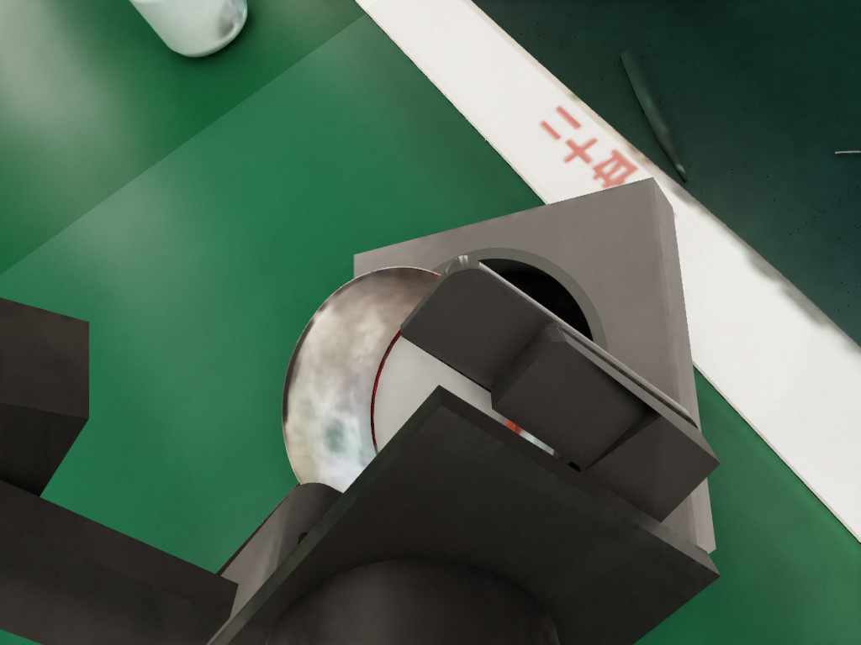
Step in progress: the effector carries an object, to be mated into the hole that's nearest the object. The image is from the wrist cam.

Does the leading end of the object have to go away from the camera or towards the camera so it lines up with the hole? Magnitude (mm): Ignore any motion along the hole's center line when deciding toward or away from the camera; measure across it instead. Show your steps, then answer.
Leading end at (456, 406), hole at (481, 369)
Gap along the axis ≈ 6.6 mm
Pushed straight in, it lands at (466, 407)
Its miss has a component of 7.4 px away from the camera
Scale that way ≈ 2.4 px/mm
Offset = 7.4 / 2.4 = 3.1 mm
Answer: Towards, 3.1 mm
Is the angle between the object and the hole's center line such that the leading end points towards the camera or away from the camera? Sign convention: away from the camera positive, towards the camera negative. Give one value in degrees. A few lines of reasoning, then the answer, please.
Leading end at (456, 406)
30 mm back along its center line: (400, 397)
If it were straight, that would be at (409, 399)
The difference has a component of 9.8 px away from the camera
At about 2.56 px/mm, that's 9.8 / 2.56 = 3.8 mm
Its tail end leans asin(3.8 / 30) = 7° that way, so its leading end points towards the camera
Answer: -7
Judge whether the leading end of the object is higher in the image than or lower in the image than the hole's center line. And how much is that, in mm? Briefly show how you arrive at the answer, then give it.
Leading end at (456, 406), hole at (481, 369)
Gap along the axis ≈ 6.6 mm
Pushed straight in, it lands at (466, 407)
Its miss has a component of 40.8 px down in the image
Scale that way ≈ 2.74 px/mm
Offset = 40.8 / 2.74 = 14.9 mm
Answer: Lower, 14.9 mm
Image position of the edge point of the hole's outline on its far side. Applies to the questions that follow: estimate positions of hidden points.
(389, 352)
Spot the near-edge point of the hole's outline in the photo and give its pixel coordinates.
(594, 390)
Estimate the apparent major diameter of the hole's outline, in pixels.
230 px
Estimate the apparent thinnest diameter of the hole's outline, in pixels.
207 px
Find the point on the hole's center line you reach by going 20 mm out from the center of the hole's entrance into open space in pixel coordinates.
(453, 361)
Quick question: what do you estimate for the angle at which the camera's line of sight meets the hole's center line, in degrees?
29°
